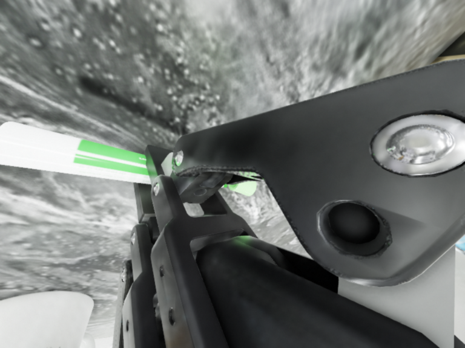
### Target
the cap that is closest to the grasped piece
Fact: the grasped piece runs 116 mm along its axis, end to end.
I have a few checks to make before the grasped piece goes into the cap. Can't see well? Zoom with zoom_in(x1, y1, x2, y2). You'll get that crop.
zoom_in(190, 140, 290, 240)
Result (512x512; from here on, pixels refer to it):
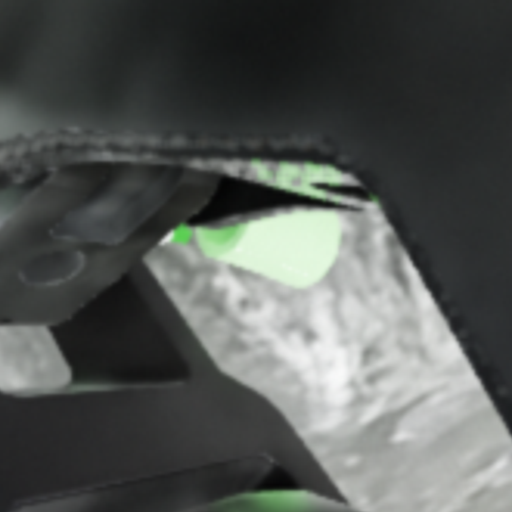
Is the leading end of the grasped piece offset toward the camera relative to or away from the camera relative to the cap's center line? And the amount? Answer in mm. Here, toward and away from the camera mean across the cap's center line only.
1.5 mm away
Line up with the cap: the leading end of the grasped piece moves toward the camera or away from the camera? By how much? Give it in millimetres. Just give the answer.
1.5 mm toward
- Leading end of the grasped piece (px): (186, 233)
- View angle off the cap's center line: 55°
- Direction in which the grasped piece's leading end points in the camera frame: [0.70, 0.20, 0.69]
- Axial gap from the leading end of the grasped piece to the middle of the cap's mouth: 5.4 mm
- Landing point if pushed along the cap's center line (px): (208, 240)
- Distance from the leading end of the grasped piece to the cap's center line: 6.0 mm
